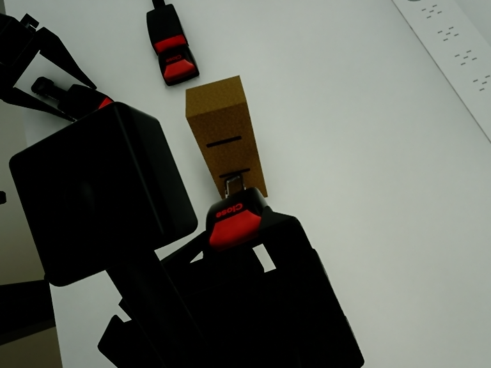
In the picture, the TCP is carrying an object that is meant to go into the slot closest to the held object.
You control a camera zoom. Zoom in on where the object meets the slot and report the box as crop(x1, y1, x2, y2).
crop(160, 150, 300, 290)
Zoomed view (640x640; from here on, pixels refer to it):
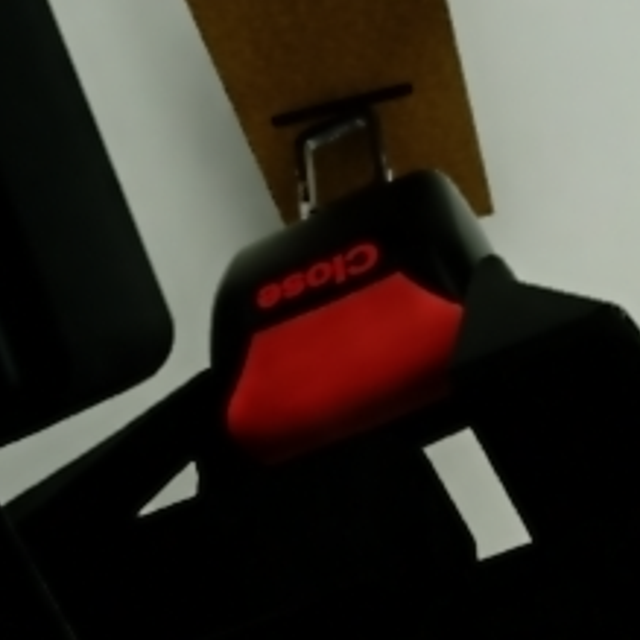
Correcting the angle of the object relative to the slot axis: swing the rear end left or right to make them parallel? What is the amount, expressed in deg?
right, 1 deg
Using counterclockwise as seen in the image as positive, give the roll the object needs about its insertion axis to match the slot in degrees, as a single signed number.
-12
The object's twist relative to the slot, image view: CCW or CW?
CCW
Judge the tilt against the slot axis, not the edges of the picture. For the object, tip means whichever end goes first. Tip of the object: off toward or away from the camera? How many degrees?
Away, 12°
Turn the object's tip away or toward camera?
toward
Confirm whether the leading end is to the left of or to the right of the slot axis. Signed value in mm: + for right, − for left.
-2
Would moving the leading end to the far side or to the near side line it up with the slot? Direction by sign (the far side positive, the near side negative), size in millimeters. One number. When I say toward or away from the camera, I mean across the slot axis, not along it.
-2
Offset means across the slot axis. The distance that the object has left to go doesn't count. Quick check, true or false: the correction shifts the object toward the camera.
True
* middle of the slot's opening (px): (342, 105)
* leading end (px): (334, 120)
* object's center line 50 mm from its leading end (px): (356, 271)
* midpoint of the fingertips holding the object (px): (362, 342)
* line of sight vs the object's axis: 34 deg
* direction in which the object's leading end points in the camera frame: [-0.12, -0.58, 0.80]
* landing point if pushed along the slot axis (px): (333, 112)
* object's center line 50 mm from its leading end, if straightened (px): (364, 306)
